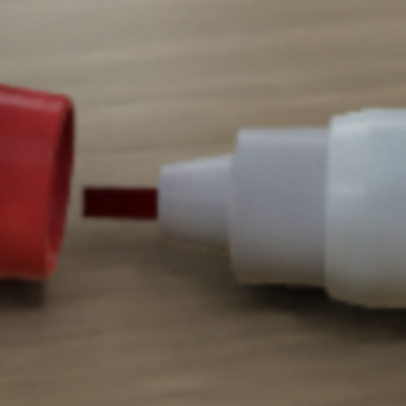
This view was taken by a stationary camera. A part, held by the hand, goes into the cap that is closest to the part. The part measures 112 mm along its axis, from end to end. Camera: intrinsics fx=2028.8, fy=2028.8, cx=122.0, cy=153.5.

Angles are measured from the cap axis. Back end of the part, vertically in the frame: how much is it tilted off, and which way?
5°, up

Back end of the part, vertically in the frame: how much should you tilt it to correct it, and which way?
5°, down

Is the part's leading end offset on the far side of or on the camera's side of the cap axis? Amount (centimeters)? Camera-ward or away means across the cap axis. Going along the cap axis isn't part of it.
Hard to tell from this view: somewhere between 0.30 cm to the camera's side and 0.80 cm to the far side. I'd look again from closer, or from another side.

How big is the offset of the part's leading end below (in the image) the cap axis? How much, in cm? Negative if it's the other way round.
0.09

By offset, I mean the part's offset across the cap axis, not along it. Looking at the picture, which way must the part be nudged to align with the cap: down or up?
Up
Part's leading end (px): x=84, y=202
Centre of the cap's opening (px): x=60, y=188
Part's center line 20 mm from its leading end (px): x=323, y=207
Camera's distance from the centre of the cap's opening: 16.8 cm
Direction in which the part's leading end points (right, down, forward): [-0.99, -0.02, 0.14]
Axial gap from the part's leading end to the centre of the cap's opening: 0.18 cm
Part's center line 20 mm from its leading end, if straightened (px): x=321, y=229
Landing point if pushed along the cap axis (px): x=63, y=199
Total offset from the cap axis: 0.35 cm
